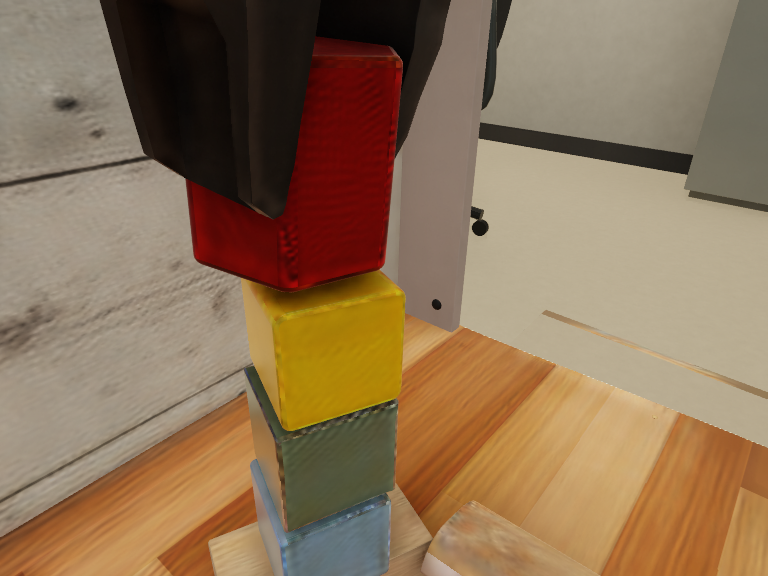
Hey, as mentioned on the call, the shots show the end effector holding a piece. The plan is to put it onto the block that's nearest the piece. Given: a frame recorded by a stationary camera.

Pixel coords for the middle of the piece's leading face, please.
[295, 246]
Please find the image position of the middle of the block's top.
[318, 272]
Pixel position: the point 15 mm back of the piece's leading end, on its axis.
[295, 180]
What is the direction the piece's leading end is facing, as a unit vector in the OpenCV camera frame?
[-0.08, 0.87, 0.49]
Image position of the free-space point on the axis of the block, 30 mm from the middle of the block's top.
[312, 132]
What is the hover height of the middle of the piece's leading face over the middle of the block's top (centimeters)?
0.49 cm
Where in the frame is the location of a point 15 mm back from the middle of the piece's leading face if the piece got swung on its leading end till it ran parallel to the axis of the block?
[290, 179]
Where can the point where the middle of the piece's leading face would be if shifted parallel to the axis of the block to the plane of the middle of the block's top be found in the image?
[296, 266]
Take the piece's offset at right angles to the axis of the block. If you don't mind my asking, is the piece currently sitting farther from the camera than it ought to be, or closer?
farther
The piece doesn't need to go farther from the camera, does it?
No, it doesn't.
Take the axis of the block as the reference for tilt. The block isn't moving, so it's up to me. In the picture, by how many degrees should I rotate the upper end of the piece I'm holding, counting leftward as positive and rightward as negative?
3°
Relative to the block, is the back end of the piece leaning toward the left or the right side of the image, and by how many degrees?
Toward the right side, 3 degrees
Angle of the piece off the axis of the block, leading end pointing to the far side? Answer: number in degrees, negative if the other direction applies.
2
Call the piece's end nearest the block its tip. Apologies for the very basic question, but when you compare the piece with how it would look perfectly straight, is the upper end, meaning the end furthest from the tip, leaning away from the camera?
No
